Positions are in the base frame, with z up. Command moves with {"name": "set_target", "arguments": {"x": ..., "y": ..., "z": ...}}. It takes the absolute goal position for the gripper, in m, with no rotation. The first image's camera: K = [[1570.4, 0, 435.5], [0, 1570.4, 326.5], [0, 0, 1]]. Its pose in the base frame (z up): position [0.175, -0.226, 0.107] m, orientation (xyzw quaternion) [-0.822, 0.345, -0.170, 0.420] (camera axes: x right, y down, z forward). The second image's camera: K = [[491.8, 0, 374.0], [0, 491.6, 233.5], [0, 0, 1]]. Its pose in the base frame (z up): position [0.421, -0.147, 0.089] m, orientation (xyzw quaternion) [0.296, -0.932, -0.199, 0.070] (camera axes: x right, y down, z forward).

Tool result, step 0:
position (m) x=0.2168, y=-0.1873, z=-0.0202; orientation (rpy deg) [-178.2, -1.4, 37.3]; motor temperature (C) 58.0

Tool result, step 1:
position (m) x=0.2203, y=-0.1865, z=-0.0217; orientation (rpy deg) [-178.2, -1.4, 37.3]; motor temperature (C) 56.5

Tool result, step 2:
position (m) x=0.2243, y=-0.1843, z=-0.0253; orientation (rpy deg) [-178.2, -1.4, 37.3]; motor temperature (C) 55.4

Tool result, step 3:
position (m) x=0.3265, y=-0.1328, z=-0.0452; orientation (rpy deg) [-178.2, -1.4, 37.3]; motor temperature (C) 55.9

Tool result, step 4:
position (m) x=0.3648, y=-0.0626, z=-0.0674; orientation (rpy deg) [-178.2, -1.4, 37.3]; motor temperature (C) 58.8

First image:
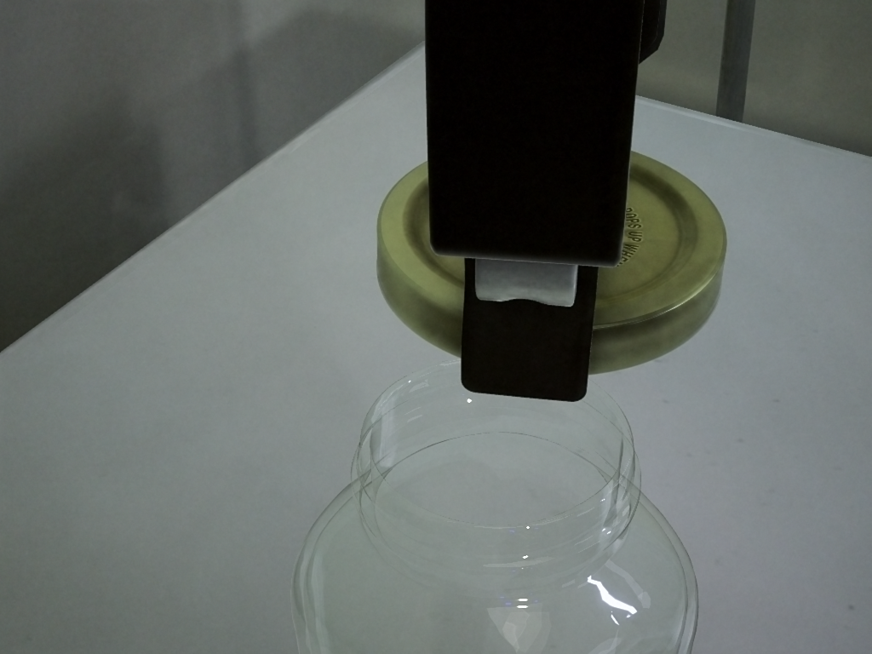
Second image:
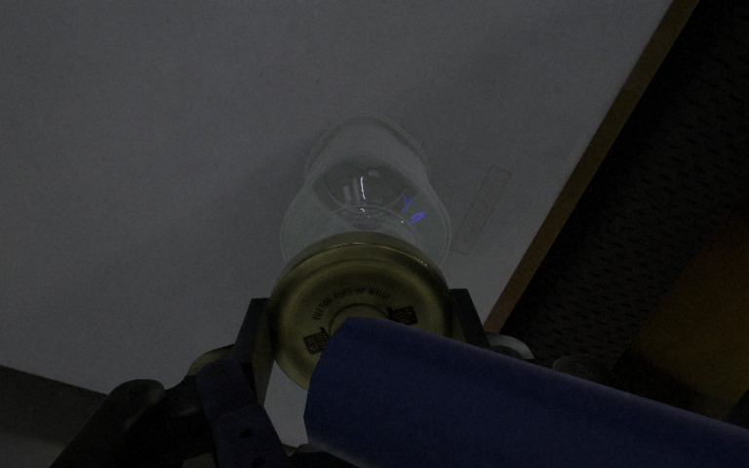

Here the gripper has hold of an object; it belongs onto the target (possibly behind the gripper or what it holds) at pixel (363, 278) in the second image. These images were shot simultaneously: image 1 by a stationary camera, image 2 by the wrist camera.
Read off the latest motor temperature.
58.8 C
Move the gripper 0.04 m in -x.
{"name": "set_target", "arguments": {"x": 0.3248, "y": -0.0626, "z": -0.0674}}
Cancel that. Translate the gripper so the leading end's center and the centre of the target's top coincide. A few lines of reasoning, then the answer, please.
Now at x=0.3648, y=-0.0626, z=-0.0674
Move by x=-0.0057, y=0.0075, z=-0.0421
x: 0.3648 - 0.0057 = 0.3591
y: -0.0626 + 0.0075 = -0.0551
z: -0.0674 - 0.0421 = -0.1095
So: {"name": "set_target", "arguments": {"x": 0.3591, "y": -0.0551, "z": -0.1095}}
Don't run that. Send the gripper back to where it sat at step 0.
{"name": "set_target", "arguments": {"x": 0.2168, "y": -0.1873, "z": -0.0202}}
